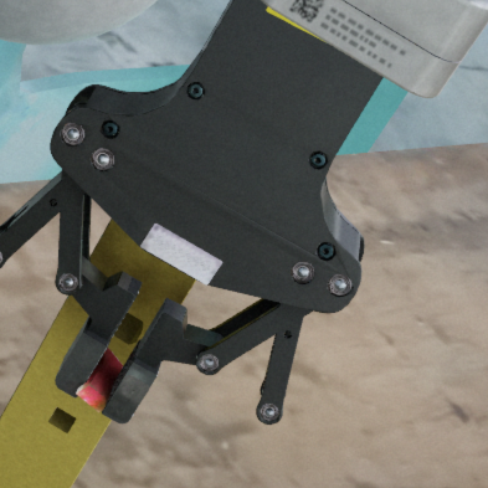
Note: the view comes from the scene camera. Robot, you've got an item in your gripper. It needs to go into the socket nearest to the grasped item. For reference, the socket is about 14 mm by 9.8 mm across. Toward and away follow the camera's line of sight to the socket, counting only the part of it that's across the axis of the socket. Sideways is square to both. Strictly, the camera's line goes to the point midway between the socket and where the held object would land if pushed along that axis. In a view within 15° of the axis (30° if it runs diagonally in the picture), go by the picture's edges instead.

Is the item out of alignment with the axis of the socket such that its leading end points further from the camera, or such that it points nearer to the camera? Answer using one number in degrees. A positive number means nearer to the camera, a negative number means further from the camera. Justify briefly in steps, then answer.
If it were straight, the item would be seen about 38° from end-on
It's seen about 31° from end-on
Its back end leans 38 - 31 = 7° nearer to the camera, so its leading end points further from the camera
=> -7

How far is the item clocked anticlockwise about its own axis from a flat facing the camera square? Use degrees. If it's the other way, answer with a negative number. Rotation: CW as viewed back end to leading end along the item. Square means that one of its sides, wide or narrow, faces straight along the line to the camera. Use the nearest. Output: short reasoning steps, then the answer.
Across its leading end, its midline runs from (100,345) to (119,368)
Square to the camera, that would run from (95,350) to (124,362)
So it's rolled about 32° clockwise
=> -32

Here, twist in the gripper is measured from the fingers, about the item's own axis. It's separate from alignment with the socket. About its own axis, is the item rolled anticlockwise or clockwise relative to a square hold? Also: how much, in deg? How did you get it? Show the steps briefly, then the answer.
Across its leading end, its midline runs from (100,345) to (119,368)
Square in the fingers, that would run from (96,349) to (123,364)
So it's rolled about 25° clockwise
=> 25 deg clockwise

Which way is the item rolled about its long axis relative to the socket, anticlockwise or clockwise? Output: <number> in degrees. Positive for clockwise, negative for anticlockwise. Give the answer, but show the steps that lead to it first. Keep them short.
Across its leading end, its midline runs from (100,345) to (119,368)
Matched to the socket, that would run from (96,349) to (123,364)
So it's rolled about 26° clockwise
=> 26
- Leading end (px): (110,356)
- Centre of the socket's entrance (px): (118,323)
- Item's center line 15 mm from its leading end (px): (99,382)
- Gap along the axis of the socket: 15.9 mm
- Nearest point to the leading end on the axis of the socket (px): (100,351)
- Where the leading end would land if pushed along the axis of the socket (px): (127,327)
